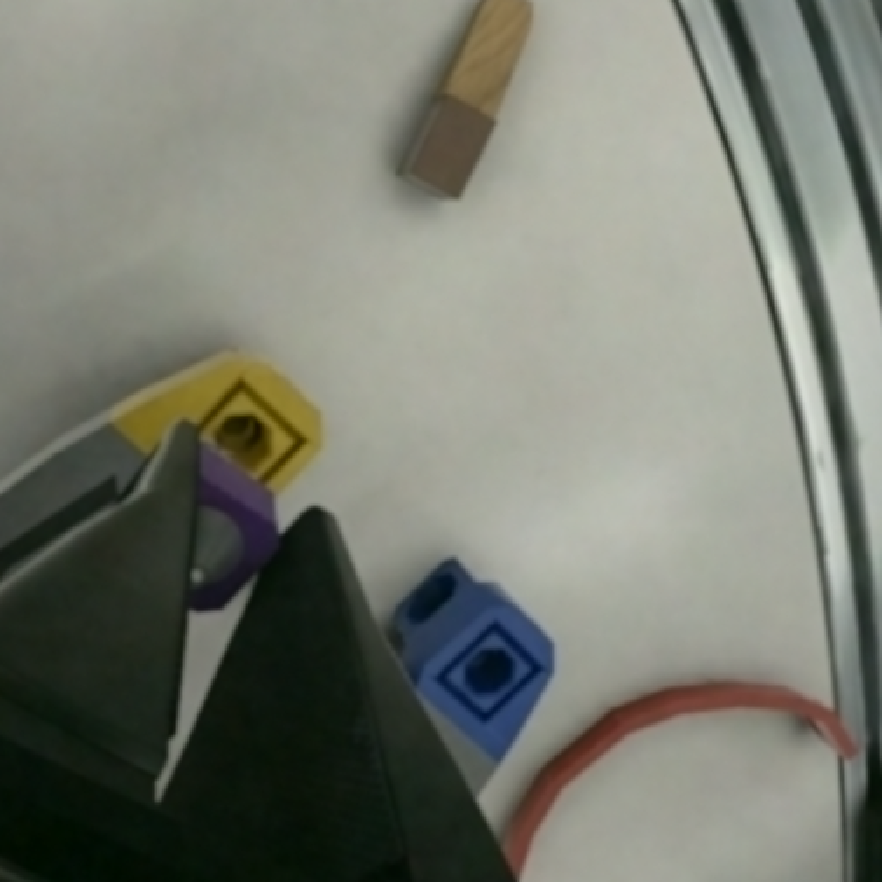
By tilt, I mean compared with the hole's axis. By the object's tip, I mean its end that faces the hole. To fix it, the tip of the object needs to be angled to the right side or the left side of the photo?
It needs to be angled to the left side.

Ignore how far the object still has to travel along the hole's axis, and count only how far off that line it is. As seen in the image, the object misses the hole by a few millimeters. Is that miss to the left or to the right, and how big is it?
To the left, 8.7 mm

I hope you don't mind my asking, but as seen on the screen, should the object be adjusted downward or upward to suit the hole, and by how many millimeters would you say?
Downward, 3.8 mm

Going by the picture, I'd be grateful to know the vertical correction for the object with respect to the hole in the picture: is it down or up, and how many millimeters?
Down, 3.8 mm

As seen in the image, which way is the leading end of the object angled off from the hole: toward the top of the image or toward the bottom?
top

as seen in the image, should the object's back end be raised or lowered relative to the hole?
it should be raised.
